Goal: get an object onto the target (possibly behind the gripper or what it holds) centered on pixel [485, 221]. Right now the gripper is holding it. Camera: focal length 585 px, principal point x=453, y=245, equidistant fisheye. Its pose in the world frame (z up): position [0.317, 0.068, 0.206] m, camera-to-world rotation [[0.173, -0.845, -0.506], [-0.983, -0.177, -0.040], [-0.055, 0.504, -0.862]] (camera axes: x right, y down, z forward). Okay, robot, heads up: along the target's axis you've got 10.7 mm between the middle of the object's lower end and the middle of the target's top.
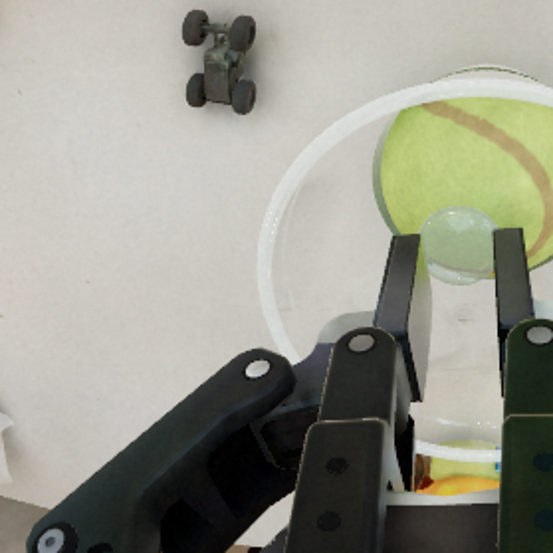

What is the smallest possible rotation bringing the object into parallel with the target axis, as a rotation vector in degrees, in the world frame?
[-1, -3, 0]

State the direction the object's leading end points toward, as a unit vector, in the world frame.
[-0.05, 0.01, -1.00]

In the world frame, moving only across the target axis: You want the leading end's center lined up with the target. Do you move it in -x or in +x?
+x

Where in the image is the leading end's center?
x=459, y=240

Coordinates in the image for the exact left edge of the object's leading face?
x=419, y=238

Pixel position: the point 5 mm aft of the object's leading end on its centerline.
x=459, y=250

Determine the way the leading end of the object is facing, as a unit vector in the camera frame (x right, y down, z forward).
[0.03, -0.47, 0.88]

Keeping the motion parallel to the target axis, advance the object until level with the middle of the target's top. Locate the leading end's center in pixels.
x=461, y=220

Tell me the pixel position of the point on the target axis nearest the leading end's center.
x=484, y=241

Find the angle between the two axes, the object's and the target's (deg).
3°
